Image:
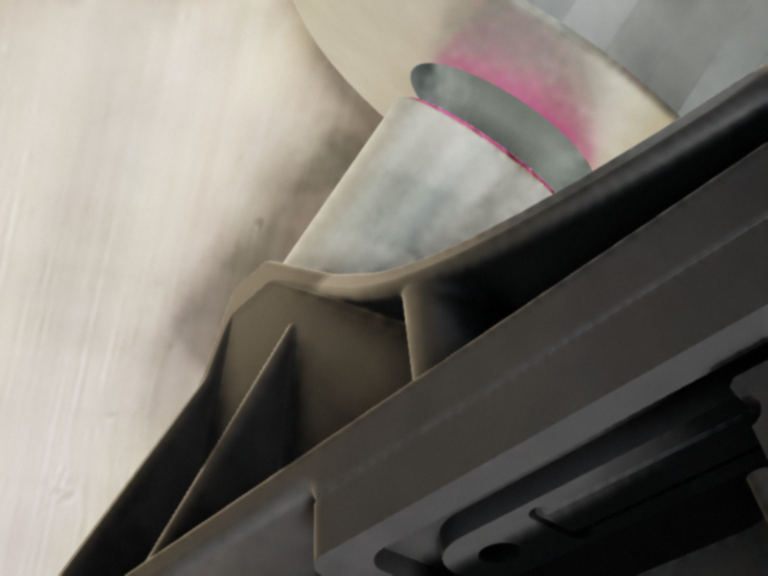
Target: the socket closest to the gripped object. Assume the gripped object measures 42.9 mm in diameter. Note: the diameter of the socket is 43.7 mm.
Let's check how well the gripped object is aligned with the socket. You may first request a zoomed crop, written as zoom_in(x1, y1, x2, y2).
zoom_in(330, 0, 670, 340)
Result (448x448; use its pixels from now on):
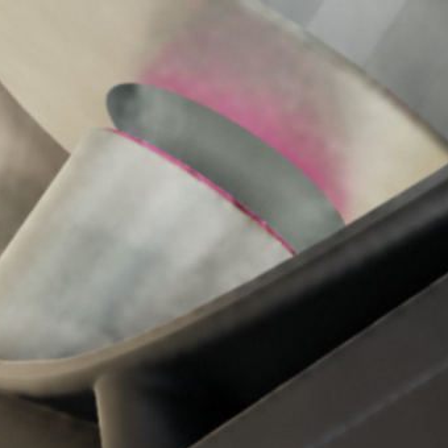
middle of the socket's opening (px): [223, 176]
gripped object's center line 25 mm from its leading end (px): [111, 335]
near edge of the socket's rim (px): [253, 133]
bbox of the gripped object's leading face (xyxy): [92, 121, 317, 284]
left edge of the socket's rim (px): [106, 98]
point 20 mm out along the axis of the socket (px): [152, 283]
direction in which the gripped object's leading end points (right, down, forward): [0.58, -0.81, -0.06]
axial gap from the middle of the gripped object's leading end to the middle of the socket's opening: 5 mm
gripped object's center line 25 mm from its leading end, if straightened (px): [115, 336]
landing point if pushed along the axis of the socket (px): [219, 182]

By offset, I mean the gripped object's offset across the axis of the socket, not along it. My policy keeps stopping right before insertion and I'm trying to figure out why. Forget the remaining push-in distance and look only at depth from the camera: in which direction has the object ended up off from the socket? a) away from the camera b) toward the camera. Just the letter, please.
a

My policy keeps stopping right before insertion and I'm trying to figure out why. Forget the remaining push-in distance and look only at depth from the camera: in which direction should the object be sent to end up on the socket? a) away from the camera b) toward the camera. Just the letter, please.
b

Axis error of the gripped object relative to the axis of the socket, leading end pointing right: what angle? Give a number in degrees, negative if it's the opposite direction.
1

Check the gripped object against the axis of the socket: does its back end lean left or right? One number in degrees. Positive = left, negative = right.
1

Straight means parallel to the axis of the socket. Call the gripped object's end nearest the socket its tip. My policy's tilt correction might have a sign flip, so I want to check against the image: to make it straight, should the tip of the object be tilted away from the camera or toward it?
The tip should be tilted away from the camera.

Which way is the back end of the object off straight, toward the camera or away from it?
Away from the camera, by 6°.
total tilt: 6°
